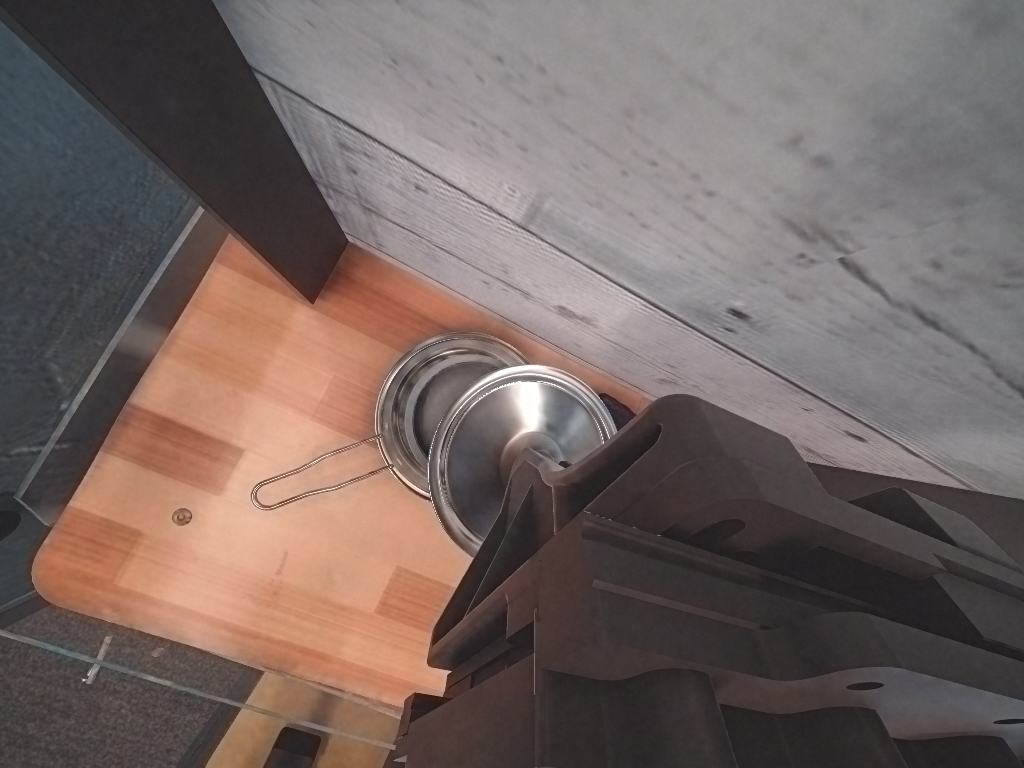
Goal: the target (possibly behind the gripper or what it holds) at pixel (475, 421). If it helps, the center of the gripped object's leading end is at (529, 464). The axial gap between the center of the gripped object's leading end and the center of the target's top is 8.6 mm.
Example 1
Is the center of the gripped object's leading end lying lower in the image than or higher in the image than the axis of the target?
lower
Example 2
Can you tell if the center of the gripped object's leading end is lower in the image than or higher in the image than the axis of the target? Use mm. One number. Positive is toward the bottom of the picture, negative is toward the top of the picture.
20
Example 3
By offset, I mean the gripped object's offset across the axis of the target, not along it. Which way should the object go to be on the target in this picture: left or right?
left
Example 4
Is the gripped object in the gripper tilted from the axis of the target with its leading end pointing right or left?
left
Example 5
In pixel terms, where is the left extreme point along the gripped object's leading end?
(441, 468)
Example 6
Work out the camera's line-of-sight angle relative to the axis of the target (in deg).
7
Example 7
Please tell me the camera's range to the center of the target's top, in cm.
17.8 cm
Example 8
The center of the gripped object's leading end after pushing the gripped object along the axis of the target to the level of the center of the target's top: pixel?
(525, 461)
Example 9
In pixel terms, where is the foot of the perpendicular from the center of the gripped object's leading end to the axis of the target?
(477, 423)
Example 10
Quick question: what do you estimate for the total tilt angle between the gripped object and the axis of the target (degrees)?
4
